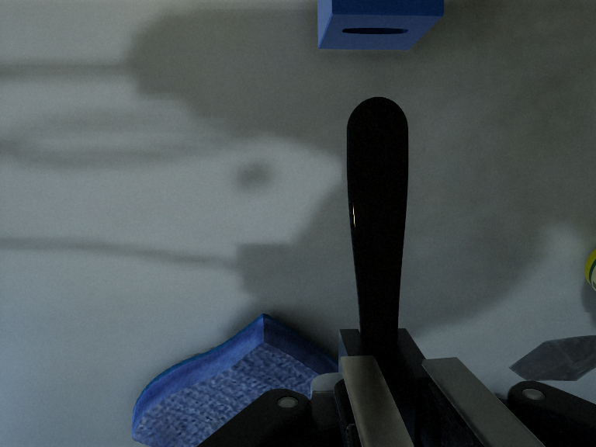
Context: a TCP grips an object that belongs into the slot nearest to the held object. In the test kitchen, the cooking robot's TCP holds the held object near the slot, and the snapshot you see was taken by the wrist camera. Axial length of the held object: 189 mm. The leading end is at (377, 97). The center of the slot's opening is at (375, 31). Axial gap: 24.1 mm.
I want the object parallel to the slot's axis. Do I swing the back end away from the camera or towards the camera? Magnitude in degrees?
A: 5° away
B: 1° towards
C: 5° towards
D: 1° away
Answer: C

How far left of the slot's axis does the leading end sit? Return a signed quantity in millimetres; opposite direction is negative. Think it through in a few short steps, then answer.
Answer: Leading end at (377, 97), slot at (375, 31)
Gap along the axis ≈ 24.1 mm
Pushed straight in, it lands at (377, 17)
Its miss has a component of 2.5 px right
Scale that way ≈ 3.19 px/mm
Offset = 2.5 / 3.19 = 0.8 mm
Answer: -0.8

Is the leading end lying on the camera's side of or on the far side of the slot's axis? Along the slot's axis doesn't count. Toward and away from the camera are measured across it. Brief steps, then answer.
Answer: Leading end at (377, 97), slot at (375, 31)
Gap along the axis ≈ 24.1 mm
Pushed straight in, it lands at (377, 17)
Its miss has a component of 13.6 px towards the camera
Scale that way ≈ 1.13 px/mm
Offset = 13.6 / 1.13 = 12.0 mm
Answer: camera's side

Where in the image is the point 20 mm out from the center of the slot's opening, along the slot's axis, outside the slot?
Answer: (375, 92)

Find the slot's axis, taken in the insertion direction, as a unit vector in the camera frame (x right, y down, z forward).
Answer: [-0.01, -1.00, -0.06]

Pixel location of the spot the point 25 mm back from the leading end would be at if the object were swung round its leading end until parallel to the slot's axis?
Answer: (378, 178)

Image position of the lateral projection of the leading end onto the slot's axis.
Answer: (375, 104)
